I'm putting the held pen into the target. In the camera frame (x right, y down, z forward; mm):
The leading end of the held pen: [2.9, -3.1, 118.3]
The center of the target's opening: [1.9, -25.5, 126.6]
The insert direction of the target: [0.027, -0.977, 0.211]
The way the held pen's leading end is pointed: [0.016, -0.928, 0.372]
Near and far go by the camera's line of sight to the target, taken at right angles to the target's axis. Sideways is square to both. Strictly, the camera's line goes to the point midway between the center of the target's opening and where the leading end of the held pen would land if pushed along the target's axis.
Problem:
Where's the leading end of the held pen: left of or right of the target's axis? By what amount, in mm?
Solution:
right, 1.7 mm
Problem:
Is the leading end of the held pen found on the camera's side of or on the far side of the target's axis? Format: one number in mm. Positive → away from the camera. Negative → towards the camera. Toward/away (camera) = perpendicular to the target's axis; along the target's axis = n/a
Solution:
-3.4
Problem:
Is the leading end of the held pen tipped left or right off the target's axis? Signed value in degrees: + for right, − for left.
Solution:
-1
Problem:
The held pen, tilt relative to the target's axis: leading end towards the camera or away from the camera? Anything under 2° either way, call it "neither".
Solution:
away
